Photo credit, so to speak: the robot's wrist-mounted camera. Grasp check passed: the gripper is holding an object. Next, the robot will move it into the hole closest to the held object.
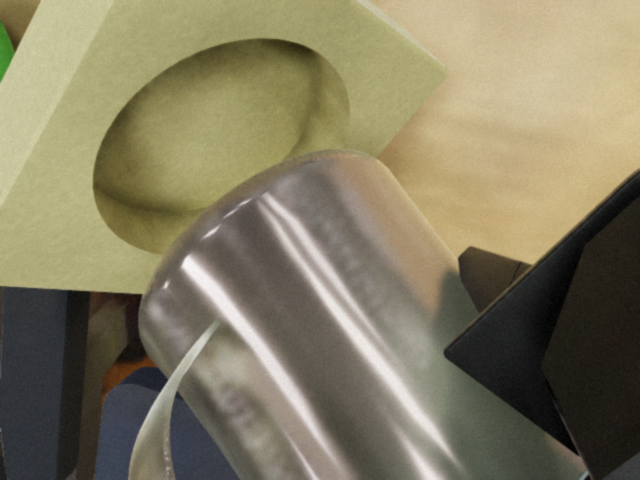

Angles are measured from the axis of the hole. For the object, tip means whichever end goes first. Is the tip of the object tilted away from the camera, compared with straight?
No
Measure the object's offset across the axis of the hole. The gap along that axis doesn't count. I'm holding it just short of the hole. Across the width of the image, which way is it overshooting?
To the left.
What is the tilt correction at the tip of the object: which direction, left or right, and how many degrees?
Right, 5.8°
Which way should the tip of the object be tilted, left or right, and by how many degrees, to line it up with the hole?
Right, 5.8 degrees
